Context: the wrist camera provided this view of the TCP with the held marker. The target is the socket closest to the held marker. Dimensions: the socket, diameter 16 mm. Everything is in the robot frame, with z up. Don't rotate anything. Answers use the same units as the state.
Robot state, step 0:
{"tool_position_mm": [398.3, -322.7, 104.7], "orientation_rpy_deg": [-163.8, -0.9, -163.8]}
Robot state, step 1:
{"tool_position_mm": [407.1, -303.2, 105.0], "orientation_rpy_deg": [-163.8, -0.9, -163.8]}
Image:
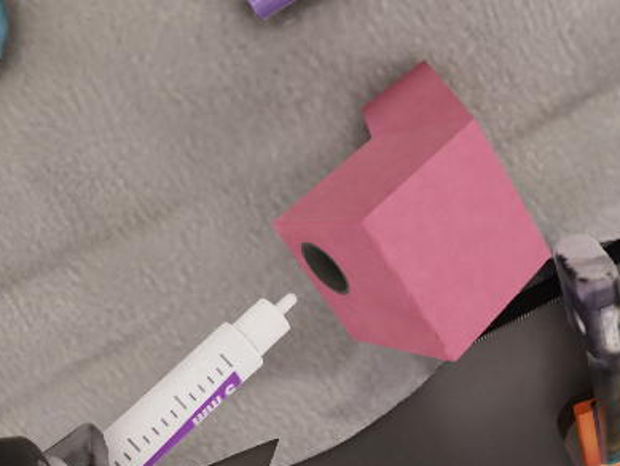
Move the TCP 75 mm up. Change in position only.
[0.0, 0.0, 75.0]
